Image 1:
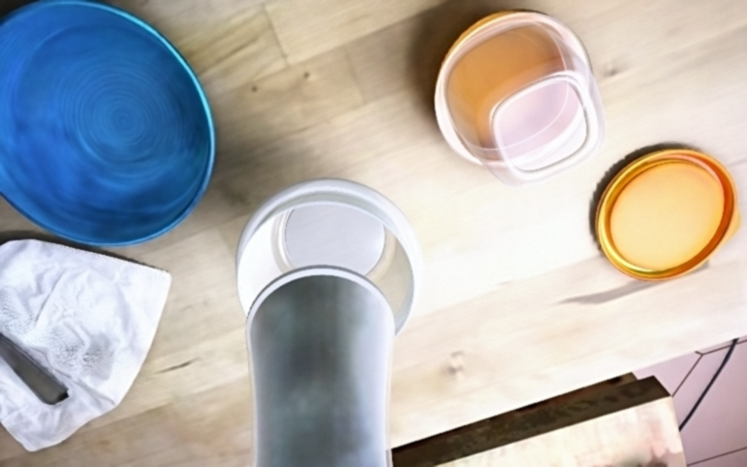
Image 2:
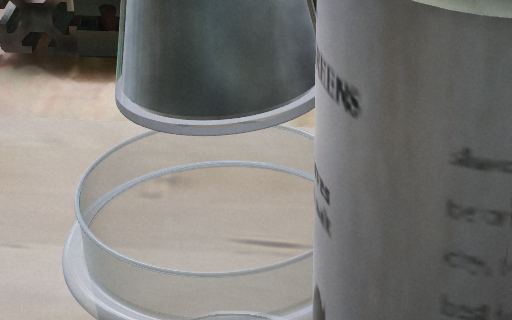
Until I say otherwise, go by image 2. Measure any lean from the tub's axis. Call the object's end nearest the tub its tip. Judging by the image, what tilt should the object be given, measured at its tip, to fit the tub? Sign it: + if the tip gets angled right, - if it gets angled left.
-3°

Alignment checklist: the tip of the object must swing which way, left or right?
left

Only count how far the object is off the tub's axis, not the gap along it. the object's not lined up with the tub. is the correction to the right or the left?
to the left

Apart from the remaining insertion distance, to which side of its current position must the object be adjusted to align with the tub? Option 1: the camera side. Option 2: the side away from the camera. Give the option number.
1

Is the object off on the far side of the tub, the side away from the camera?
Yes

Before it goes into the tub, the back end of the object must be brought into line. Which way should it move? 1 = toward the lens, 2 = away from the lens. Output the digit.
1

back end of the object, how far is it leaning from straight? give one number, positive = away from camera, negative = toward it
+5°
